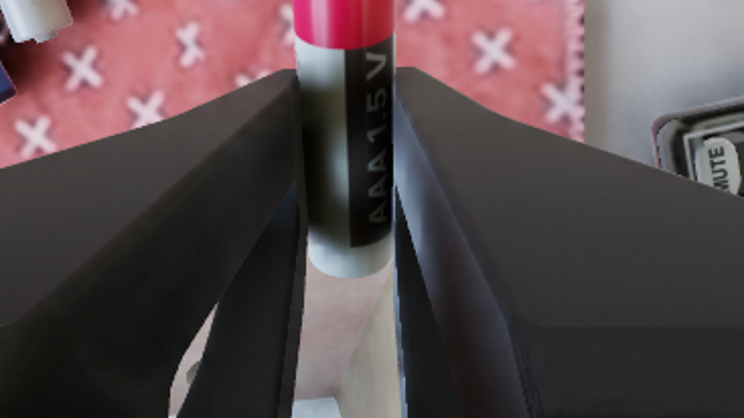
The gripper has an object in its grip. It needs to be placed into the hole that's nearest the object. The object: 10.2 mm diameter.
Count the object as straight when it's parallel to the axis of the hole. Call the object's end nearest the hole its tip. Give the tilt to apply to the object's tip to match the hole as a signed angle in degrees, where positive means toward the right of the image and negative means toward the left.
+9°
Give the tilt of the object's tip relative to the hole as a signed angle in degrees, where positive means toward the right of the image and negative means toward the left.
-9°
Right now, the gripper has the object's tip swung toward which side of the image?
Left
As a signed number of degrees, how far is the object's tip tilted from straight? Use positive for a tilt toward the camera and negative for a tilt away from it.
-22°
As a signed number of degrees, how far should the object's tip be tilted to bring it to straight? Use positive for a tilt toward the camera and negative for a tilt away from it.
+22°
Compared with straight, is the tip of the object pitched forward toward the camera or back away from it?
The tip is pitched back away from the camera.
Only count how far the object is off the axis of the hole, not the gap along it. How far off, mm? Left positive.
-18 mm
